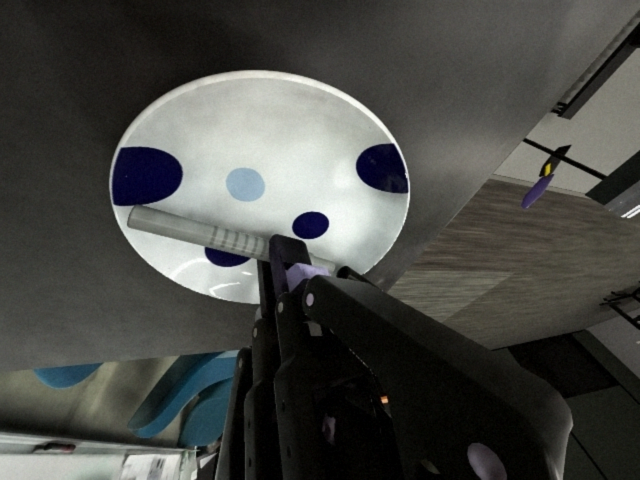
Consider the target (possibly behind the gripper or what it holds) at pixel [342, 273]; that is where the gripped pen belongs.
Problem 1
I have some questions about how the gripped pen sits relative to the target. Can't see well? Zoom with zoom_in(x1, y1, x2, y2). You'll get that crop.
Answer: zoom_in(280, 210, 380, 310)
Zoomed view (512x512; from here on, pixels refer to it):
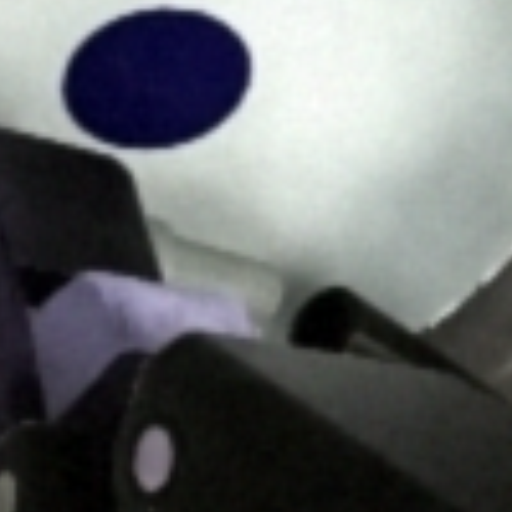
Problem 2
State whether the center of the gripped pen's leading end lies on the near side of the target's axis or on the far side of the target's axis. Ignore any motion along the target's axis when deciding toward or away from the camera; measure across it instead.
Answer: far side
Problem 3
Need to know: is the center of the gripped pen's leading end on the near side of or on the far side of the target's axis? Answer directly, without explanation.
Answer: far side
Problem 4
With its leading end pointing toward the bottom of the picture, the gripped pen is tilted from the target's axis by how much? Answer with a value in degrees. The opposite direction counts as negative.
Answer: -15
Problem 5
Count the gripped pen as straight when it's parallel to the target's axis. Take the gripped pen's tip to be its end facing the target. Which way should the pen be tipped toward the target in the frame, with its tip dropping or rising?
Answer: dropping
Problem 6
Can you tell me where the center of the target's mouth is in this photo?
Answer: (321, 326)
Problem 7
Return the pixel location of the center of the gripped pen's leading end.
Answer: (260, 293)
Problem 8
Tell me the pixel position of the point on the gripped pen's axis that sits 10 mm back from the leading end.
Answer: (200, 277)
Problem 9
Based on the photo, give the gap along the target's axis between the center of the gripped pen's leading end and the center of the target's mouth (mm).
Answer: 6.7 mm
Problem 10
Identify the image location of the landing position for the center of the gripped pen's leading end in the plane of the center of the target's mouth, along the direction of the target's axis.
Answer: (294, 316)
